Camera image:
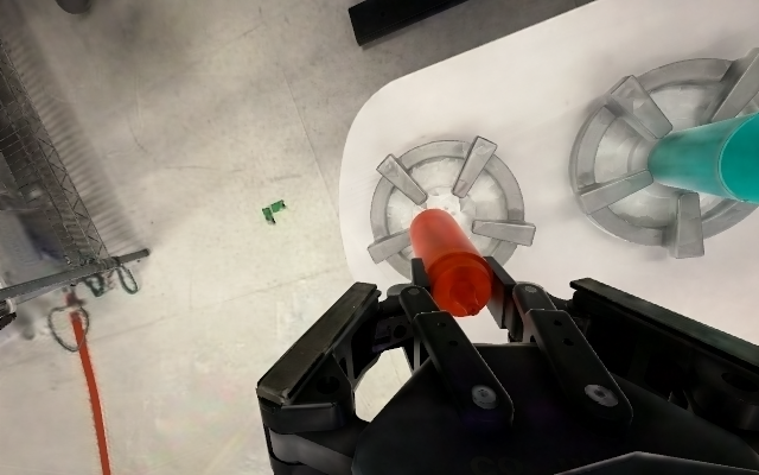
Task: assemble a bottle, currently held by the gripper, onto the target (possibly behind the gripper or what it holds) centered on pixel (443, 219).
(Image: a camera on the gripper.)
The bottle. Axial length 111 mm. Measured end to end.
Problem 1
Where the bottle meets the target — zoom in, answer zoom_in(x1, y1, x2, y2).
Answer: zoom_in(360, 170, 510, 320)
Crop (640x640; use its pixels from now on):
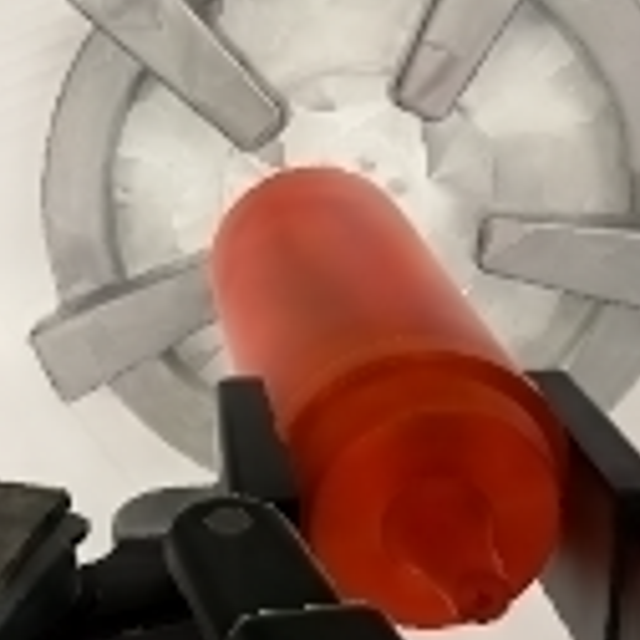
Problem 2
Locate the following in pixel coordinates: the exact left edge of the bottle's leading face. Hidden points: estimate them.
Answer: [209, 263]
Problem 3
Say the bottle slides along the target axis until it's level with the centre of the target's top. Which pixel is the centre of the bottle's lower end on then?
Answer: [316, 225]
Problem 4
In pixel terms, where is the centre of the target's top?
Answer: [356, 210]
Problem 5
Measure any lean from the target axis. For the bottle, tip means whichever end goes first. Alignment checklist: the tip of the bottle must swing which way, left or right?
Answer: right
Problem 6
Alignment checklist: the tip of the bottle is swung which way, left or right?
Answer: left
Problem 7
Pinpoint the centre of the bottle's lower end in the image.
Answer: [310, 262]
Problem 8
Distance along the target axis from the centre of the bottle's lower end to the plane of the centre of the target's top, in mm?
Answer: Unclear from nearly end-on: roughly 23 to 51 mm. A side view would settle it.
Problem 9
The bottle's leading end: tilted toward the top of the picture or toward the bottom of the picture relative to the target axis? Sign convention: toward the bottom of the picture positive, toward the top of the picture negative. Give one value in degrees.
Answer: -4
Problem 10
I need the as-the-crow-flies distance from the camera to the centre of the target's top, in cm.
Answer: 26.8 cm
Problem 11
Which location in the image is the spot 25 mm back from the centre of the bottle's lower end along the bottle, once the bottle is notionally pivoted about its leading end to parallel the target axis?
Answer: [305, 295]
